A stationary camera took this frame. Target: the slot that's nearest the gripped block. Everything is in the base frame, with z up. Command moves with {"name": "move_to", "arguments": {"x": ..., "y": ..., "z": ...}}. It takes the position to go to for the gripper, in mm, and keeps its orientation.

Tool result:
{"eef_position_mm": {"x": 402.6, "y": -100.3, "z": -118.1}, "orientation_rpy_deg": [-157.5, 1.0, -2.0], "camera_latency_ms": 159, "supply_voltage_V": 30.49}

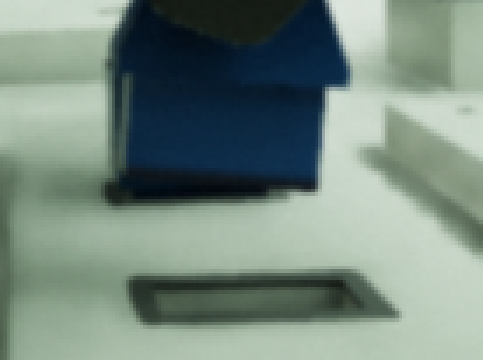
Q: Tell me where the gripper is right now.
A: {"x": 402.6, "y": -100.3, "z": -118.1}
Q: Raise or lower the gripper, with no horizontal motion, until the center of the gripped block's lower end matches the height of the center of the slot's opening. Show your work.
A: Now at {"x": 402.6, "y": -100.3, "z": -118.1}
Move by {"x": 0.0, "y": 0.0, "z": -12.1}
x: 402.6 + 0.0 = 402.6
y: -100.3 + 0.0 = -100.3
z: -118.1 - 12.1 = -130.2
Final answer: {"name": "move_to", "arguments": {"x": 402.6, "y": -100.3, "z": -130.2}}
